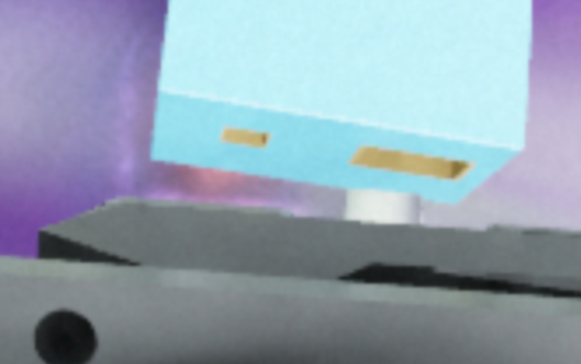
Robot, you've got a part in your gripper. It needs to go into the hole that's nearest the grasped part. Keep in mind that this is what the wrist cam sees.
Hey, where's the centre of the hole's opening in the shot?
[411, 163]

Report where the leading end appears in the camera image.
[384, 196]

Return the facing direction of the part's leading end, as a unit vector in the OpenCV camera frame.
[0.07, -0.96, 0.27]

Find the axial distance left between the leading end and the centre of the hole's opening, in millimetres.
6.9

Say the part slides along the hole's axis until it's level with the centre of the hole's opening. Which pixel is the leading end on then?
[387, 157]

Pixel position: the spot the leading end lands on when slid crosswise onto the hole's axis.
[408, 202]

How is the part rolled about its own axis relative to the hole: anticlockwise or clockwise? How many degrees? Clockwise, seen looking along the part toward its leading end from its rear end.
12° anticlockwise

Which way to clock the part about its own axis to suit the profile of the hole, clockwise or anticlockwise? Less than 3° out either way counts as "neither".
clockwise

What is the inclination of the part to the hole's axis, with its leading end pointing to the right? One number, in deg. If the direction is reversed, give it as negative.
0

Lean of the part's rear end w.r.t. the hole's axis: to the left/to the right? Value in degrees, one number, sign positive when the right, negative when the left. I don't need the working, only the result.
0

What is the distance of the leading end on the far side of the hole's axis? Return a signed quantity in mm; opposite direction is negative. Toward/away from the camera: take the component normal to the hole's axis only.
-2.3

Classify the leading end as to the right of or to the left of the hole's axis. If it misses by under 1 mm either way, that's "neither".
left

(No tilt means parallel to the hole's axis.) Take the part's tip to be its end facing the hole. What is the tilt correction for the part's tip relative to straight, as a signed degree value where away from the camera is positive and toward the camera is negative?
-5°

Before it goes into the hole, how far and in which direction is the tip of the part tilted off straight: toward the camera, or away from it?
5° away from the camera
